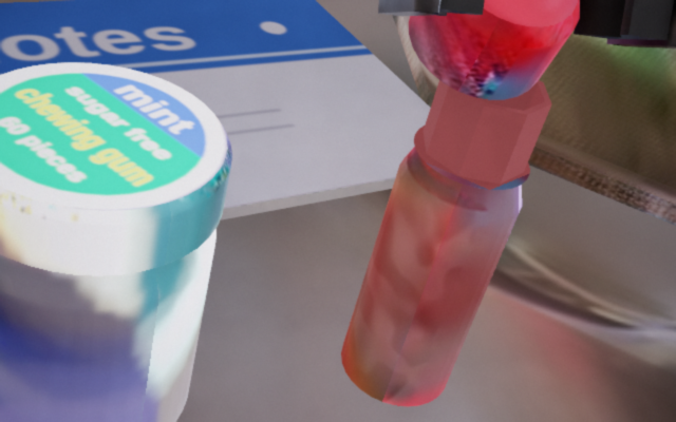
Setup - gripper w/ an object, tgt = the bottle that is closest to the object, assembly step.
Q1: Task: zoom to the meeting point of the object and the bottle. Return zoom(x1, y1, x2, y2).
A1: zoom(290, 0, 590, 300)
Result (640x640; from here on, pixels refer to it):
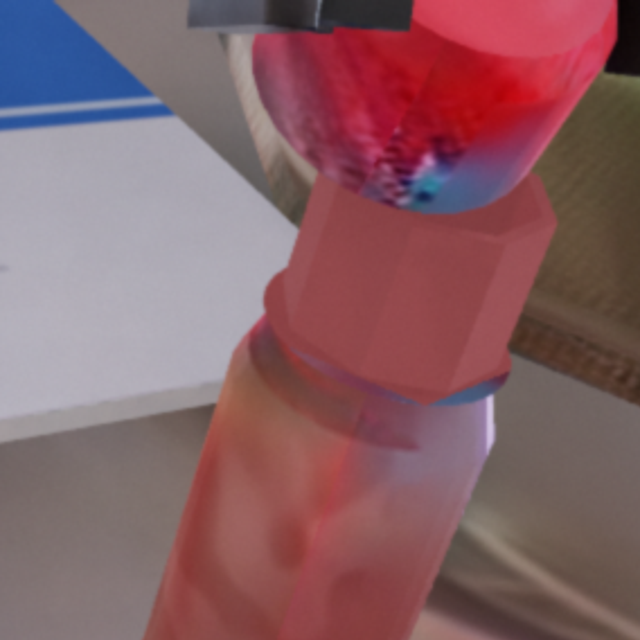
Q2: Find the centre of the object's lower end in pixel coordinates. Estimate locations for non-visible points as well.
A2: (395, 92)
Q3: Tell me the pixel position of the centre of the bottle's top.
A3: (442, 178)
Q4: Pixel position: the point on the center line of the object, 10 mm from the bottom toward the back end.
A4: (437, 20)
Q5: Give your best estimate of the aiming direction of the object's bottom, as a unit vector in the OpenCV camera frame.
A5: [-0.25, 0.50, 0.83]
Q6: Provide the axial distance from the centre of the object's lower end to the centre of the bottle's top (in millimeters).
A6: 8.5 mm
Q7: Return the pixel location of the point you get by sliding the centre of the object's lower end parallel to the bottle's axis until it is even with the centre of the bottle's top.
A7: (369, 170)
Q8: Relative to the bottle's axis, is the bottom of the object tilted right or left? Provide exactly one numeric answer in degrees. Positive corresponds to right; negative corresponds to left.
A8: -9
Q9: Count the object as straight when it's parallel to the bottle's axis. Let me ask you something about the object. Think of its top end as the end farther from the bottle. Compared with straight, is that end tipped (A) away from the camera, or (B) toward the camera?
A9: B
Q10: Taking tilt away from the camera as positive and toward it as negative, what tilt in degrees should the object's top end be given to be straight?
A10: +20°
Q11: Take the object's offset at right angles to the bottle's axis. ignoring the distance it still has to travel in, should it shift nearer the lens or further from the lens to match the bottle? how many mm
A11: further from the lens, 3.4 mm
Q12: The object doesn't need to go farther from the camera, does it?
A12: Yes, it does.
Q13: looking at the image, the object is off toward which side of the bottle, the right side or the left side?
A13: the left side
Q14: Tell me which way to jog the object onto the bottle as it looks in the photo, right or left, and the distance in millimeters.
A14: Right, 7.0 millimeters
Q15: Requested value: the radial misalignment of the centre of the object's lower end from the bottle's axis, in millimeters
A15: 7.7 mm
